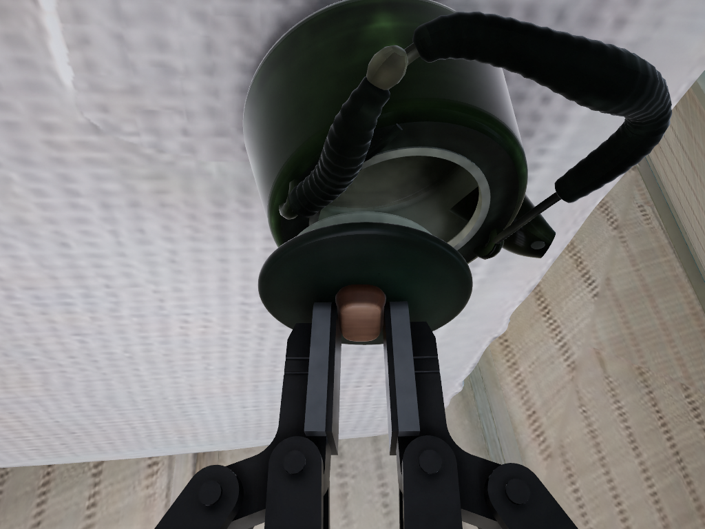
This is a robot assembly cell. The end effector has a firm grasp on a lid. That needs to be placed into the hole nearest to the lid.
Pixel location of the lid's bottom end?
(364, 261)
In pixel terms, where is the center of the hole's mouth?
(400, 221)
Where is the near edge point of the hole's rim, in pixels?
(389, 159)
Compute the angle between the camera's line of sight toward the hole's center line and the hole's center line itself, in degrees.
49.5
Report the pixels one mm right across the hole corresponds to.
3.1
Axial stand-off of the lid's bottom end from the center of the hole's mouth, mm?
14.1 mm
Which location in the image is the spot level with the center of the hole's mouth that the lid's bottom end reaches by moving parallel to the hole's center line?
(357, 227)
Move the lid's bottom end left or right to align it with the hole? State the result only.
Right
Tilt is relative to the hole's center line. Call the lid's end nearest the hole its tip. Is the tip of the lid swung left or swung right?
It's swung right.
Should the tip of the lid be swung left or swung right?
It should be swung left.
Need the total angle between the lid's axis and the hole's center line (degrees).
8.6
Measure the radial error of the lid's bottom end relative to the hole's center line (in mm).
14.1
